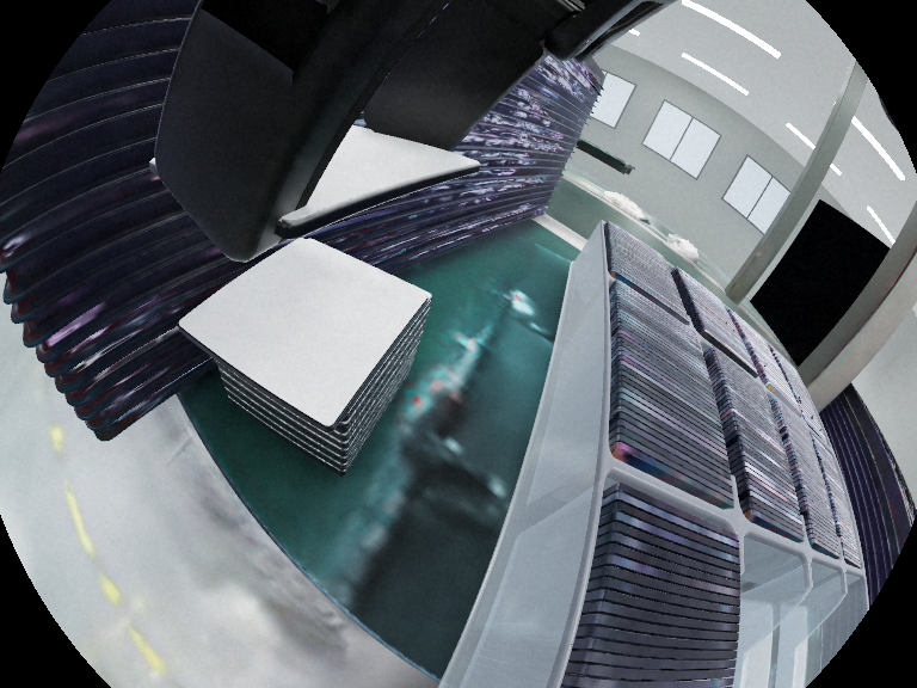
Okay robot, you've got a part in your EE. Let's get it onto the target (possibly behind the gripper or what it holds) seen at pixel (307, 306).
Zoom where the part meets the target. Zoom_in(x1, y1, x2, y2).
zoom_in(0, 30, 530, 560)
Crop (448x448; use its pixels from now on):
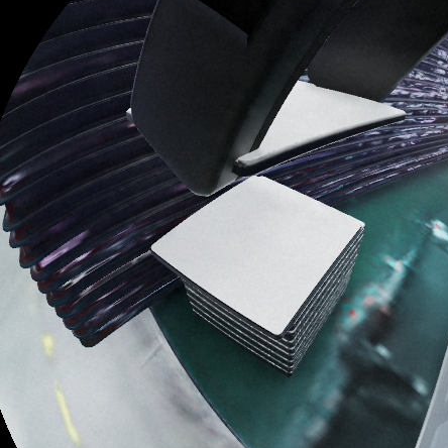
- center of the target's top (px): (260, 233)
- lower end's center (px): (266, 108)
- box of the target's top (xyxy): [146, 173, 364, 339]
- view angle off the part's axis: 75°
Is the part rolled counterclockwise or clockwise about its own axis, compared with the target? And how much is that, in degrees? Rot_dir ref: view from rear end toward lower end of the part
clockwise, 8°
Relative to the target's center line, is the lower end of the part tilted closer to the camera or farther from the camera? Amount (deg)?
closer, 2°
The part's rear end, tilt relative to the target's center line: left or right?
left
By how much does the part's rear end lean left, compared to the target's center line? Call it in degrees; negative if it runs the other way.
3
